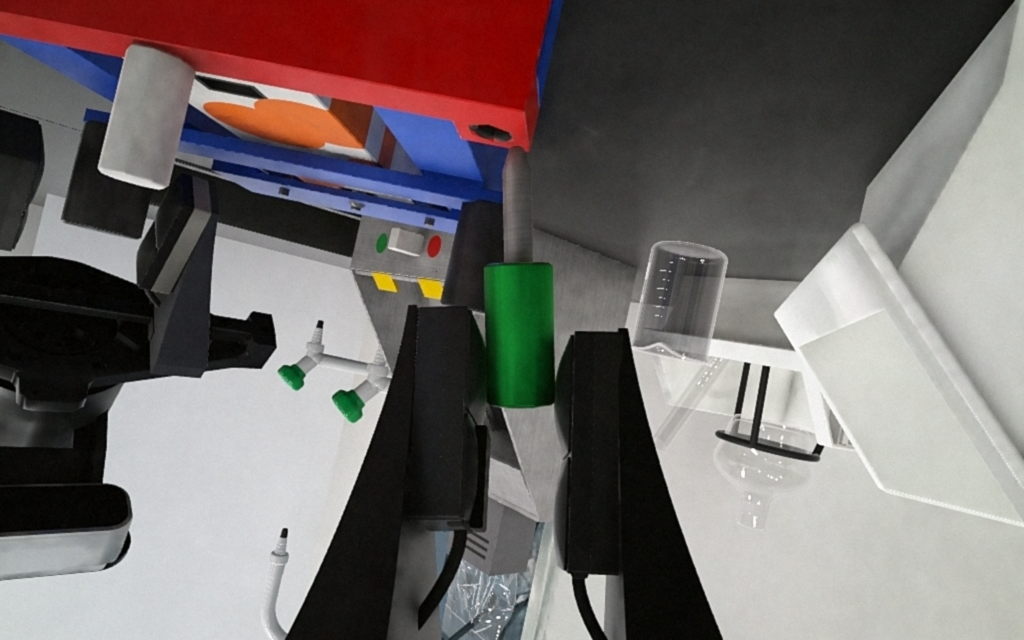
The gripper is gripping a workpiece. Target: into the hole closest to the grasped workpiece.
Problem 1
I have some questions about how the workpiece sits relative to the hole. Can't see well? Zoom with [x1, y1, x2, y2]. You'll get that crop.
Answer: [410, 70, 640, 300]
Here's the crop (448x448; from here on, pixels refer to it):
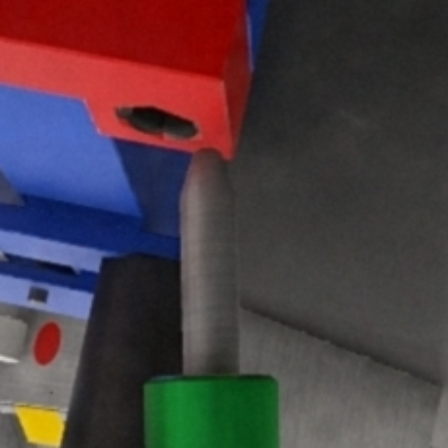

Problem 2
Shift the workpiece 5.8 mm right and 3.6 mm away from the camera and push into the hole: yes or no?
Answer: No. That move goes the wrong way. Tilt the workpiece's tail end 14° left and 2° towards the camera, pivoting on its leading end. Move the workpiece 5.8 mm left and 3.6 mm away from the camera. Then slide it straight in.
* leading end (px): (207, 150)
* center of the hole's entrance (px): (157, 123)
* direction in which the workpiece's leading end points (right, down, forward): [-0.02, -1.00, -0.03]
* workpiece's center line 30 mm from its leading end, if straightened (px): (146, 427)
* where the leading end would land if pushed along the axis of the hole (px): (212, 126)
